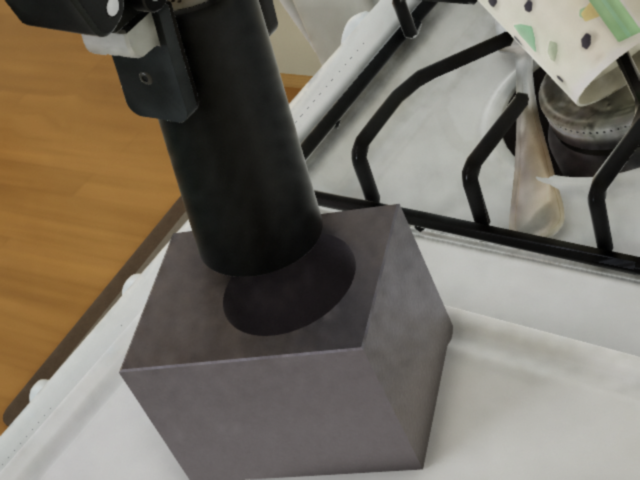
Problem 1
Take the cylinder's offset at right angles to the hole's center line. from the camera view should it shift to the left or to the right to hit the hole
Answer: to the right
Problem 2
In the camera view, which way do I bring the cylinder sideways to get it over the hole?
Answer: To the right
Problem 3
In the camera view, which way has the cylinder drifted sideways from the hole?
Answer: To the left
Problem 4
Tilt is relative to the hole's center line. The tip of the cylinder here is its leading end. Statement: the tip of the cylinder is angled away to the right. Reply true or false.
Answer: false
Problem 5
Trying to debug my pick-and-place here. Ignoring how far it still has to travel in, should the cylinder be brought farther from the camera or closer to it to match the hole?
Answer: Closer
